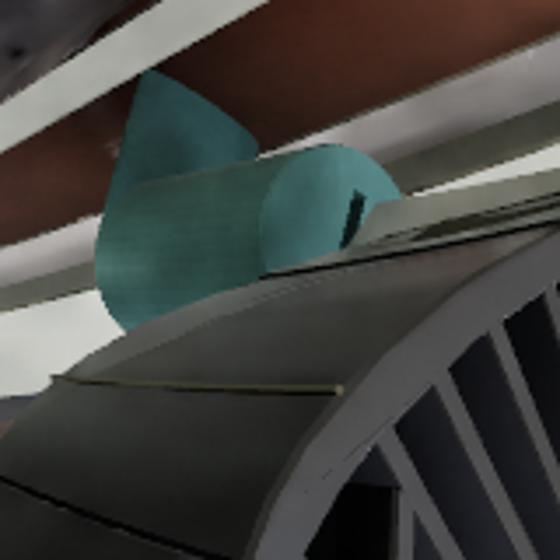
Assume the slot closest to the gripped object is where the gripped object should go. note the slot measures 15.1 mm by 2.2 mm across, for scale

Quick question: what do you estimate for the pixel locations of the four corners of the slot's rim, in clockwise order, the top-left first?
(354, 188), (366, 196), (339, 313), (325, 307)

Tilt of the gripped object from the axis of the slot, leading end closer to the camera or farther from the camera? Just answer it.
Farther

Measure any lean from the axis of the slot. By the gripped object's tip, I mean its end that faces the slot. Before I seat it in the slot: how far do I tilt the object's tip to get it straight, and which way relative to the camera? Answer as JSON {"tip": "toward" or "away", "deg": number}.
{"tip": "toward", "deg": 6.8}

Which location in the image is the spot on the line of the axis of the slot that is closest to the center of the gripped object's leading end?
(378, 246)

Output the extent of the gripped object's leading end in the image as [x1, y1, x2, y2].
[310, 203, 381, 302]

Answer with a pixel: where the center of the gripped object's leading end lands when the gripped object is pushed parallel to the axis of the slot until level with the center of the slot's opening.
(315, 254)

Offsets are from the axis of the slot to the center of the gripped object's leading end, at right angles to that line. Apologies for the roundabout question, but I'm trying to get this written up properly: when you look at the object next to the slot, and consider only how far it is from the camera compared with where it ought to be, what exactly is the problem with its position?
It's too close to the camera

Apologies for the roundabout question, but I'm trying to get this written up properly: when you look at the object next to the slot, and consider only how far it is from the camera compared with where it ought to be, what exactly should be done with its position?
Move it farther from the camera

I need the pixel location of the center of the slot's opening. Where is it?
(346, 250)

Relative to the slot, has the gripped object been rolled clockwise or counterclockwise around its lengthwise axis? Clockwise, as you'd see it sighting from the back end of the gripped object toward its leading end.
Clockwise

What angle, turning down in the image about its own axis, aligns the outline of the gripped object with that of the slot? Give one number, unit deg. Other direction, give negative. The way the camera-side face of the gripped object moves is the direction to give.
+21.3

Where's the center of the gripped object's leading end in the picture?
(347, 251)
